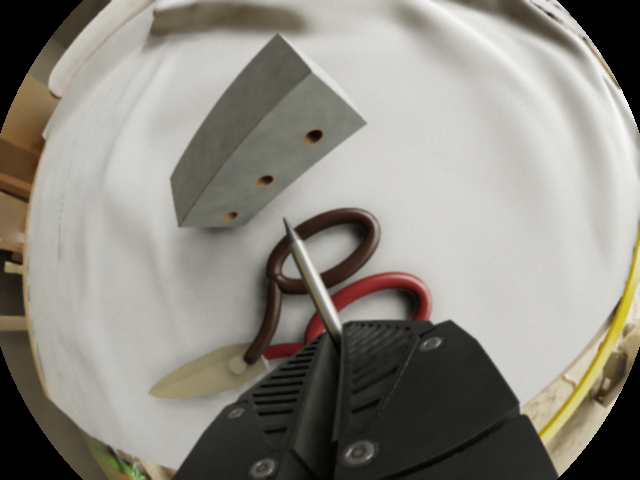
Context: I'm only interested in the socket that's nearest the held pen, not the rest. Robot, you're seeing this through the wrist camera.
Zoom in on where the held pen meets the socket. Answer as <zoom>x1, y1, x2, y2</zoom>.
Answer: <zoom>220, 160, 350, 290</zoom>
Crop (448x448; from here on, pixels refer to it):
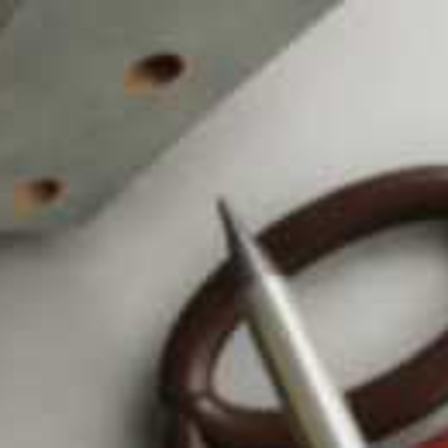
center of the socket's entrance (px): (154, 73)
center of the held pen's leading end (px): (220, 196)
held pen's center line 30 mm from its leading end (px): (313, 403)
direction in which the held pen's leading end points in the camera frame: [-0.42, -0.87, 0.26]
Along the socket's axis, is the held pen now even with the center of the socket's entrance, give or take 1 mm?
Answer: no
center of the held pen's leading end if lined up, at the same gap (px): (207, 201)
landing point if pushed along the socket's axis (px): (166, 68)
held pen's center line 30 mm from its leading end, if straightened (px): (311, 405)
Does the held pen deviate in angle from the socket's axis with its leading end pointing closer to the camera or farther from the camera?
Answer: farther
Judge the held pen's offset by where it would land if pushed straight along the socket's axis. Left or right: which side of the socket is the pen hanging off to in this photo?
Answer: right
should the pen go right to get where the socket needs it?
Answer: no
